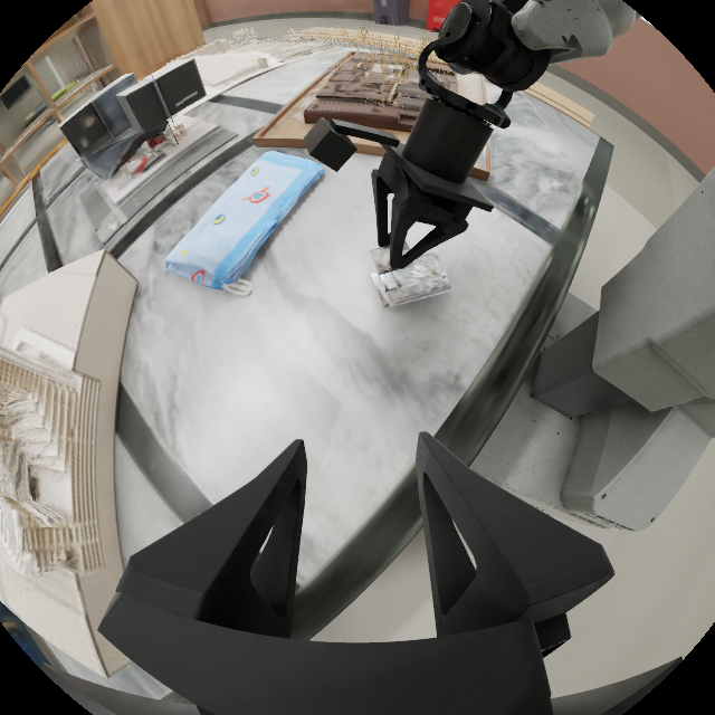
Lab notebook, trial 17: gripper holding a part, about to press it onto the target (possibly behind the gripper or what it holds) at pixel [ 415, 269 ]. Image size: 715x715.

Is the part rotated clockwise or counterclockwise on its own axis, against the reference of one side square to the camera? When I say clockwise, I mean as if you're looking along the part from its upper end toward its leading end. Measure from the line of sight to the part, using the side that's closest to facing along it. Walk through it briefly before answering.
Across its leading end, its midline runs from [374, 265] to [410, 254]
Square to the camera, that would run from [374, 263] to [411, 257]
So it's rolled about 10° counterclockwise
Answer: counterclockwise
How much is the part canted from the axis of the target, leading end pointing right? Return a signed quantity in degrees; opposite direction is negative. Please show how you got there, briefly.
Leading end at [393, 260]
10 mm back along its center line: [391, 252]
If it were straight, that would be at [393, 254]
The difference has a component of 2.3 px left
At about 1.02 px/mm, that's 2.3 / 1.02 = 2.3 mm
Its upper end leans asin(2.3 / 10) = 13° that way, so its leading end points right
Answer: 13
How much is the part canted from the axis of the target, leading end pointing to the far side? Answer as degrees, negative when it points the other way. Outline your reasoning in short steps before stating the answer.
Leading end at [393, 260]
10 mm back along its center line: [391, 252]
If it were straight, that would be at [393, 254]
The difference has a component of 1.0 px to the far side
At about 0.79 px/mm, that's 1.0 / 0.79 = 1.3 mm
Its upper end leans asin(1.3 / 10) = 7° that way, so its leading end points to the near side
Answer: -7
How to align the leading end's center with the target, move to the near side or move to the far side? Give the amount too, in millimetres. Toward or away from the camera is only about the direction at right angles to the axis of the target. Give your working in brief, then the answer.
Leading end at [393, 260], target at [415, 269]
Gap along the axis ≈ 26.4 mm
Pushed straight on, it lands at [391, 274]
Its miss has a component of 9.4 px to the near side
Scale that way ≈ 0.74 px/mm
Offset = 9.4 / 0.74 = 12.7 mm
Answer: far side, 12.7 mm
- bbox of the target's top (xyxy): [388, 253, 443, 287]
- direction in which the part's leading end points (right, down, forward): [0.22, 0.47, 0.86]
